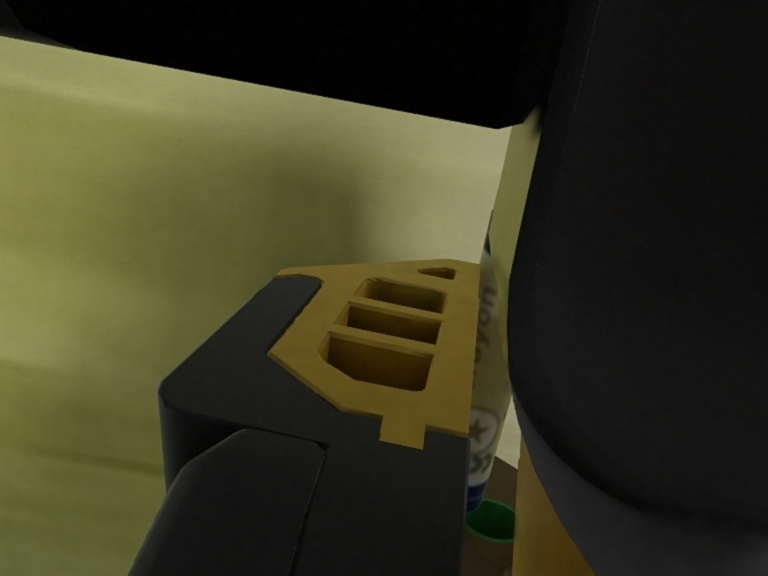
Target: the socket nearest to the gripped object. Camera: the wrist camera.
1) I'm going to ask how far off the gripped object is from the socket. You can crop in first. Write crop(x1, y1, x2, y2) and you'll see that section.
crop(320, 246, 650, 576)
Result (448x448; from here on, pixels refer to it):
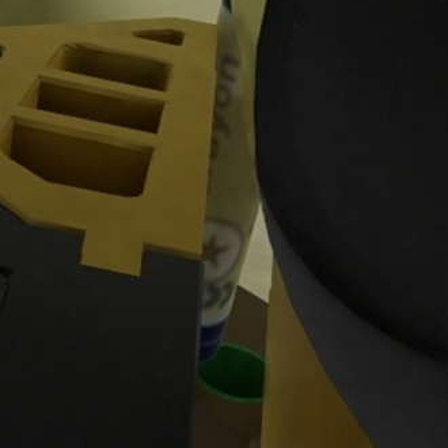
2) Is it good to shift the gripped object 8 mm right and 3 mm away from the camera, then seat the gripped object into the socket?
No. Swing the gripped object's back end 8 degrees away from the camera, pivoting on its leading end. Then make that move, and push it straight in.
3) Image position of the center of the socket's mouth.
(233, 371)
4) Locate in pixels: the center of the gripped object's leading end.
(180, 343)
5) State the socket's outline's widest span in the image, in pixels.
86 px
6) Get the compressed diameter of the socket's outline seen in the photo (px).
46 px
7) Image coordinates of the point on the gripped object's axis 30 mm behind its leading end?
(228, 157)
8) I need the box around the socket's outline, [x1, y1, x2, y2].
[191, 345, 275, 398]
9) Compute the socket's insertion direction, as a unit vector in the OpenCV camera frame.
[-0.18, 0.94, 0.30]
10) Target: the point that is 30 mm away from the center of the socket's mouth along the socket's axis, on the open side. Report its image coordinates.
(285, 176)
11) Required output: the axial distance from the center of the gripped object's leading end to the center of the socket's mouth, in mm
4 mm
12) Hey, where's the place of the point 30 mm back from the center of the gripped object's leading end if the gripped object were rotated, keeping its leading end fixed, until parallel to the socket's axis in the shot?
(230, 141)
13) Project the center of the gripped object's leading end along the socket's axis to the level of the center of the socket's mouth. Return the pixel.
(174, 367)
